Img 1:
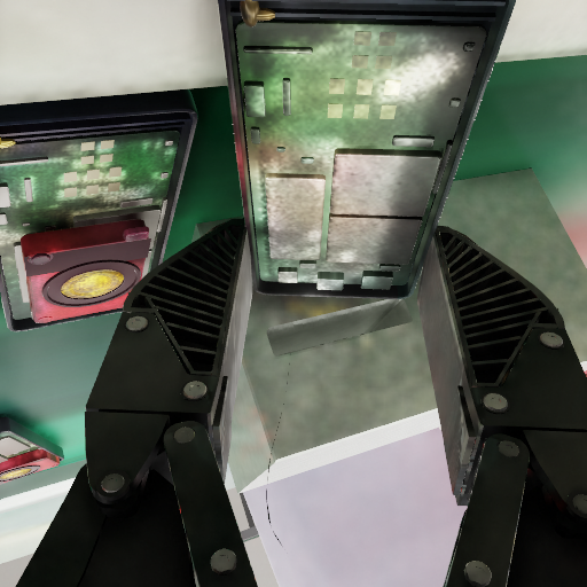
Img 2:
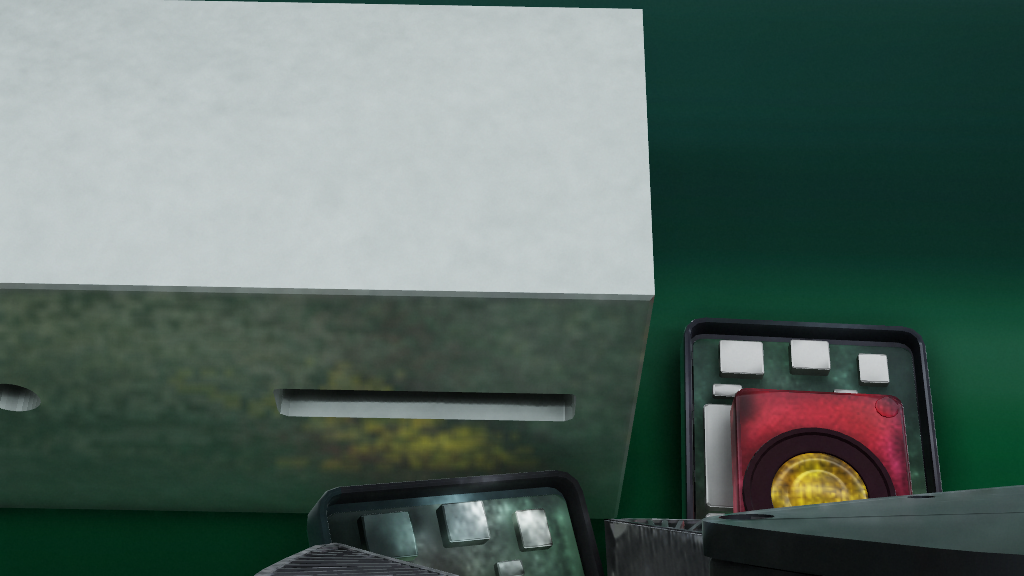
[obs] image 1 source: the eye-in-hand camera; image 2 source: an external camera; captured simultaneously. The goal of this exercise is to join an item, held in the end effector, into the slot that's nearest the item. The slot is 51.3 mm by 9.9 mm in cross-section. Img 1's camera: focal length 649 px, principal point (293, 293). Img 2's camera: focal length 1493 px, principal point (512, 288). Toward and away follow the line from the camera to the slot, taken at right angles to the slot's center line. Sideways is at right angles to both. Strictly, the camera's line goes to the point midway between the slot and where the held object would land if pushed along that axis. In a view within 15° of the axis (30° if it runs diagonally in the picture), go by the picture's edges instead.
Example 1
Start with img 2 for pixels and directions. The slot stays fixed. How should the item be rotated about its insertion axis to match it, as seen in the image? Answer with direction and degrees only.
counterclockwise 22 degrees

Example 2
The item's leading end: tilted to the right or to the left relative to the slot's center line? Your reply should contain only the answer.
left

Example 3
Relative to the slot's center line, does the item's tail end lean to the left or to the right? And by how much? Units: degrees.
right, 15°

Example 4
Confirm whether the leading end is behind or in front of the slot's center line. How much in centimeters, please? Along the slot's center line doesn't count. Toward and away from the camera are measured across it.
behind, 1.0 cm

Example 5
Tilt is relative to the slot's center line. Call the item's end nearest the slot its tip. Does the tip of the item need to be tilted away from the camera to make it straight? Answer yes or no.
yes

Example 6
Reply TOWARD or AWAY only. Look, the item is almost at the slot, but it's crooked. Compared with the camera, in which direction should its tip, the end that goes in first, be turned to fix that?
AWAY
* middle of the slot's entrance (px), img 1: (341, 324)
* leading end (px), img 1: (332, 286)
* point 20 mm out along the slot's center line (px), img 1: (363, 299)
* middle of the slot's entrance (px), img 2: (425, 405)
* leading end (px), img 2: (443, 485)
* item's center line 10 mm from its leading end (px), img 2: (455, 540)
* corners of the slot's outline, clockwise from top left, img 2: (272, 388), (576, 394), (573, 421), (279, 416)
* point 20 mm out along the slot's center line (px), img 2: (419, 512)
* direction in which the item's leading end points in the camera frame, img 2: [-0.23, -0.88, 0.43]
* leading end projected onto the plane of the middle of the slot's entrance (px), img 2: (445, 432)
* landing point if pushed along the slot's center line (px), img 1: (322, 299)

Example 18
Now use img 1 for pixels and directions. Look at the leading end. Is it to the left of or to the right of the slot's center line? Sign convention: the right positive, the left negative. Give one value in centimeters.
-1.0

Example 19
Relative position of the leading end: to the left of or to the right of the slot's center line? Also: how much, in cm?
left, 1.0 cm
